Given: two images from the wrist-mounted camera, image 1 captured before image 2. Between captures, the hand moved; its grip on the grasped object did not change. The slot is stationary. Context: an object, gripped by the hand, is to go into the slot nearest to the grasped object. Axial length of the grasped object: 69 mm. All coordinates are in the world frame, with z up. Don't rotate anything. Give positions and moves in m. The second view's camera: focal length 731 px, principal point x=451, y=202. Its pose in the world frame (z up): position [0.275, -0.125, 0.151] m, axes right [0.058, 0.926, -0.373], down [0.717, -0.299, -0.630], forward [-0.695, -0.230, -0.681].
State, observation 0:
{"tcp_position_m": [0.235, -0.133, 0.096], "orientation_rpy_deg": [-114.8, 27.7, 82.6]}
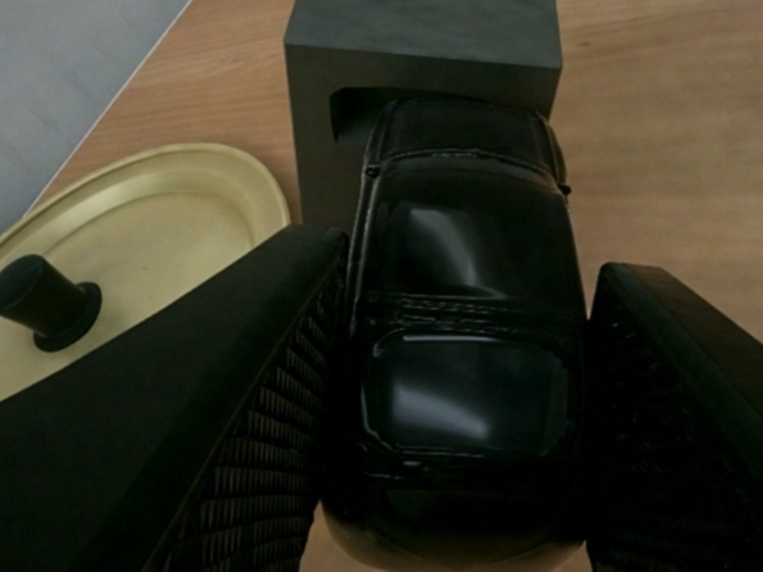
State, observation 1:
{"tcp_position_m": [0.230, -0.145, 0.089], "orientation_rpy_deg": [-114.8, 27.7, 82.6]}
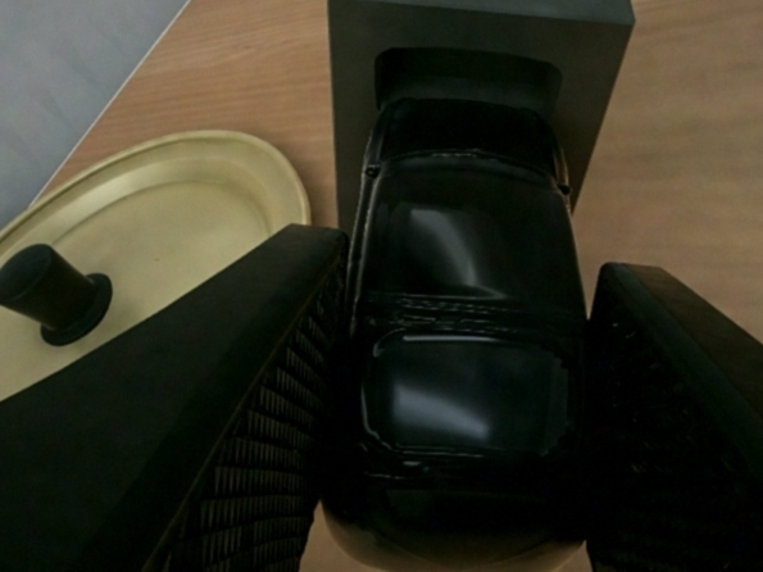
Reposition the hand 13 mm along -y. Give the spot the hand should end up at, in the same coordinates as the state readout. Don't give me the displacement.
[0.230, -0.158, 0.089]
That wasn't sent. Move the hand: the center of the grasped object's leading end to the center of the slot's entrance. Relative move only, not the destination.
[-0.001, 0.002, 0.005]
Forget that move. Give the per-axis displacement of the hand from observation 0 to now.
[-0.005, -0.012, -0.007]
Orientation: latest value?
[-114.8, 27.7, 82.6]
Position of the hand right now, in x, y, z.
[0.230, -0.145, 0.089]
